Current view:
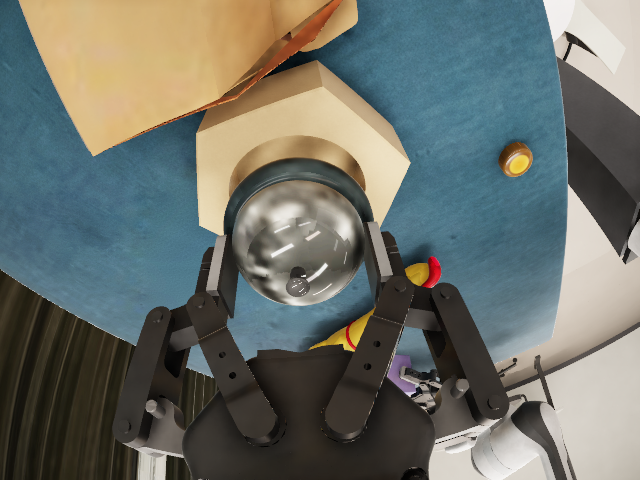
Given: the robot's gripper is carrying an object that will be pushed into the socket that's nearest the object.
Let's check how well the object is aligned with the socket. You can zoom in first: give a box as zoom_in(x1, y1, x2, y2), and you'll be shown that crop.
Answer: zoom_in(140, 70, 440, 370)
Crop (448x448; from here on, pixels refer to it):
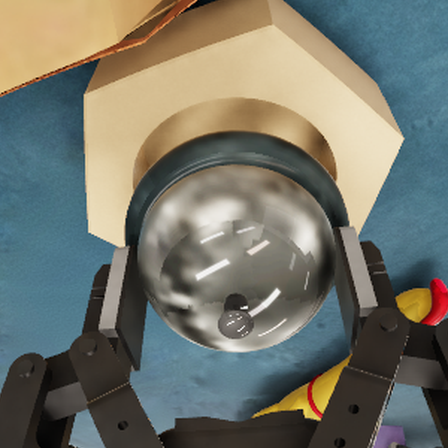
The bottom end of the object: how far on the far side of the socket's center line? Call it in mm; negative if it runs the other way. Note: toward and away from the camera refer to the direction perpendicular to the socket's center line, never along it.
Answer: 0.0
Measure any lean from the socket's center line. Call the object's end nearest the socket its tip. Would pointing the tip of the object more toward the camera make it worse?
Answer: No
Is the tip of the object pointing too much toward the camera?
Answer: No
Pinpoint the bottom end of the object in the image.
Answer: (237, 239)
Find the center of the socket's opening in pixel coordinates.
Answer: (235, 186)
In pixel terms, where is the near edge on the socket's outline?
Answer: (232, 97)
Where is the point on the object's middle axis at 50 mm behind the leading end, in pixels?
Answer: (236, 321)
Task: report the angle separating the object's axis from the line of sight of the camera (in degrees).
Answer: 27°
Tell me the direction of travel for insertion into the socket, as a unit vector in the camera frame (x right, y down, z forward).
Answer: [-0.07, -0.74, 0.67]
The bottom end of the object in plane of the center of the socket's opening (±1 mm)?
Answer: no
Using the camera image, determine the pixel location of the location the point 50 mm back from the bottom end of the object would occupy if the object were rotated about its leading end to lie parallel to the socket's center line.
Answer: (242, 360)
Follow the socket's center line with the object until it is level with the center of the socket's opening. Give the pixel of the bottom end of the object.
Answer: (235, 186)
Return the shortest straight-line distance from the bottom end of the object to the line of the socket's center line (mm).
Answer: 0.0 mm
